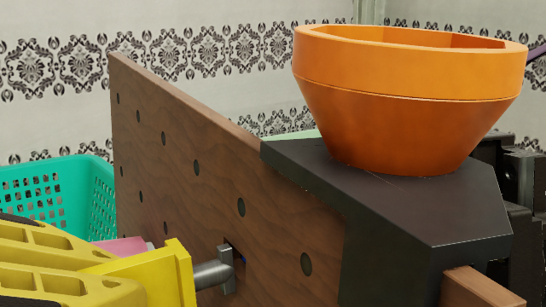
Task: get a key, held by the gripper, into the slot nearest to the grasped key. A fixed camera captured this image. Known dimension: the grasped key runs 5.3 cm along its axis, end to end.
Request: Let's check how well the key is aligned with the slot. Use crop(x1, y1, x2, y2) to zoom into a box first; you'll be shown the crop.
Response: crop(130, 147, 290, 307)
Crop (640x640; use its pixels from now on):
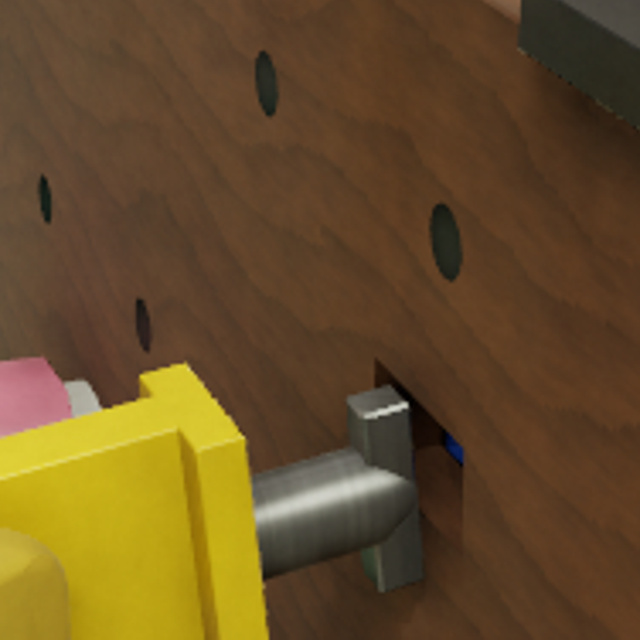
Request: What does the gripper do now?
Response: Swing the key's tail end 5° toward the top of the picture and 3° nearer to the camera, pivoting on its leading end. Move the key 2.1 mm toward the top of the picture and 0.5 mm nearer to the camera. Then slide it straight in.
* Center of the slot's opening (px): (417, 453)
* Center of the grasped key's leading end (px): (408, 482)
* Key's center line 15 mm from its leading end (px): (229, 536)
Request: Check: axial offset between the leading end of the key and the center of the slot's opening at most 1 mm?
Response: Yes
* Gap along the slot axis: 1.0 mm
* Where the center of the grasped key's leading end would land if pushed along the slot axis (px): (420, 480)
